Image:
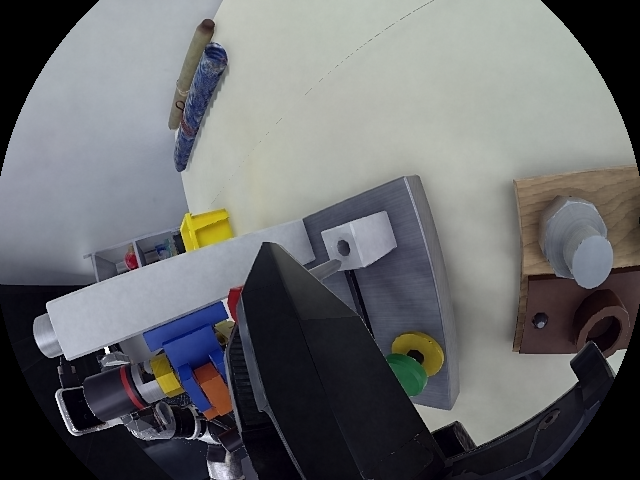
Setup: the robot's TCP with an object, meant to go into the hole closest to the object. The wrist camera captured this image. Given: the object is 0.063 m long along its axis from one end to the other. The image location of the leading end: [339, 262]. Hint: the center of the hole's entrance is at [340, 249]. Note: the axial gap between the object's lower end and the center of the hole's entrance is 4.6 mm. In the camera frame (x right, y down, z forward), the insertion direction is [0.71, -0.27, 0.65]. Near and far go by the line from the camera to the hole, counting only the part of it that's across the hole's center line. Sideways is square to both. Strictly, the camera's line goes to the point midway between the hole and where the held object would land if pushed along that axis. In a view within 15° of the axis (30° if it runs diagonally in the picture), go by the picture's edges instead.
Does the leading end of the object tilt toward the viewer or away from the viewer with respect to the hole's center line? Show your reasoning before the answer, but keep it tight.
If it were straight, the object would be seen about 47° from end-on
It's seen about 33° from end-on
Its rear end leans 47 - 33 = 14° toward the viewer, so its leading end points away from the viewer
Answer: Away
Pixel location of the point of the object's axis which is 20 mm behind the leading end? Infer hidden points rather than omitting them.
[317, 273]
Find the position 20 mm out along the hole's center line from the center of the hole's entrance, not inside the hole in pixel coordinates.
[313, 261]
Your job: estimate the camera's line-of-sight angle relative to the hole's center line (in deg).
45°
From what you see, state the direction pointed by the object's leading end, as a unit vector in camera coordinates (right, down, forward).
[0.56, -0.17, 0.81]
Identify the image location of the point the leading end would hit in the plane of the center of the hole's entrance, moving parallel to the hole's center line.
[345, 259]
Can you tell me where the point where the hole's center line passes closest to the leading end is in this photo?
[335, 251]
